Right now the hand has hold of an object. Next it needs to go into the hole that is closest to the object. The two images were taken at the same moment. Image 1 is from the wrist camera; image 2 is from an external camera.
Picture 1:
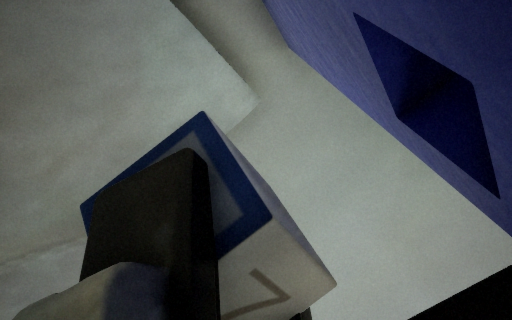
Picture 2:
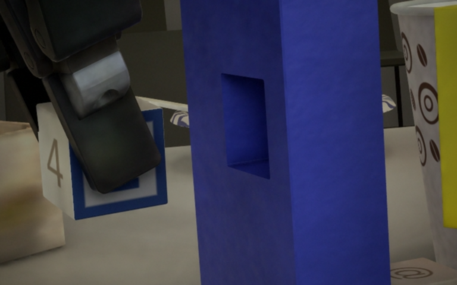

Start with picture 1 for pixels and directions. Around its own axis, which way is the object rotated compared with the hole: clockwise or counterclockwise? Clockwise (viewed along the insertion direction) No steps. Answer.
clockwise
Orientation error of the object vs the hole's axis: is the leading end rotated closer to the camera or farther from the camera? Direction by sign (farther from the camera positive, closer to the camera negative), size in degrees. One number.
-1
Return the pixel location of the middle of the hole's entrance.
(425, 104)
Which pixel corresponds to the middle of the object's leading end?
(271, 197)
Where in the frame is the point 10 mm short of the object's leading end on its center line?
(229, 229)
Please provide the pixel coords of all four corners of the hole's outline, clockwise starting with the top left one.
(351, 10), (472, 82), (501, 200), (396, 117)
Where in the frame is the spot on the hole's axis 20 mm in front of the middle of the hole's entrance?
(339, 170)
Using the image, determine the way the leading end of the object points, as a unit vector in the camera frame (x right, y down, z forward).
[0.79, -0.61, -0.04]
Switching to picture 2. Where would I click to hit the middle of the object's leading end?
(146, 146)
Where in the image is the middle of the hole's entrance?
(244, 124)
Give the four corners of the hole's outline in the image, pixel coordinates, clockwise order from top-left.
(220, 72), (263, 79), (270, 180), (227, 166)
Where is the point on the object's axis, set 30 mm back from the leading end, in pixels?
(54, 160)
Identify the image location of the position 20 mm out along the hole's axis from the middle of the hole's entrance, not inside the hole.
(187, 132)
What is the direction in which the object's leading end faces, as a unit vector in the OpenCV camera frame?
[0.89, -0.14, 0.42]
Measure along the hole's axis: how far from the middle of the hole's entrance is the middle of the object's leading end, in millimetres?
33.1 mm
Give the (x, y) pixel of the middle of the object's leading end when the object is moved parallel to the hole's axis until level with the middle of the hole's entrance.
(242, 133)
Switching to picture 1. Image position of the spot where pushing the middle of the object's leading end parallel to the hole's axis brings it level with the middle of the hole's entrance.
(412, 90)
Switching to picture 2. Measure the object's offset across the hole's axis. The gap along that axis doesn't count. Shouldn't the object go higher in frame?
Yes
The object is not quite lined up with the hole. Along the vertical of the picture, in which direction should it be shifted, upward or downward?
Upward
